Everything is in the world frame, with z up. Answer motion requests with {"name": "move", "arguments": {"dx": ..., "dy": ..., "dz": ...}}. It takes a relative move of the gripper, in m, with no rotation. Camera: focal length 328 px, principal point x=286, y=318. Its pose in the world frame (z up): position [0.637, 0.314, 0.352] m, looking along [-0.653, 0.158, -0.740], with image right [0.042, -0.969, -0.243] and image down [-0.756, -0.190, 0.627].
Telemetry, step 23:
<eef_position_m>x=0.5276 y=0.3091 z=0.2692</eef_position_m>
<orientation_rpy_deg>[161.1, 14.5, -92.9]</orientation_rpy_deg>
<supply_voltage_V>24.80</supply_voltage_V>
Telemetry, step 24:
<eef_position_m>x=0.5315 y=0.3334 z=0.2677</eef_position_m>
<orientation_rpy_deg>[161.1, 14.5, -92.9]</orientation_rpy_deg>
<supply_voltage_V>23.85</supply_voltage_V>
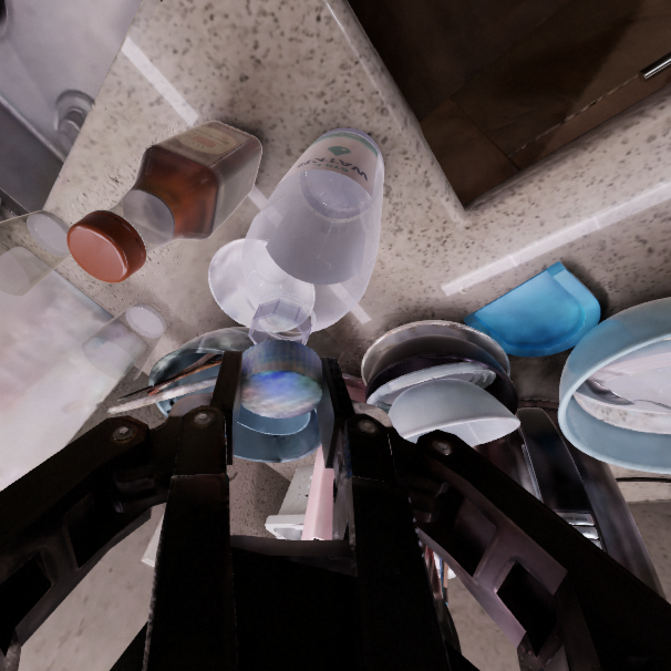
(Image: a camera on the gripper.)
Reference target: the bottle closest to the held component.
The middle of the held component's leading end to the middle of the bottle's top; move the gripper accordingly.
{"name": "move", "arguments": {"dx": -0.0017, "dy": 0.0061, "dz": -0.0174}}
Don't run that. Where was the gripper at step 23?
x=0.5276 y=0.3091 z=0.2692
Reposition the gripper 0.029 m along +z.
{"name": "move", "arguments": {"dx": 0.0000, "dy": 0.0000, "dz": 0.0290}}
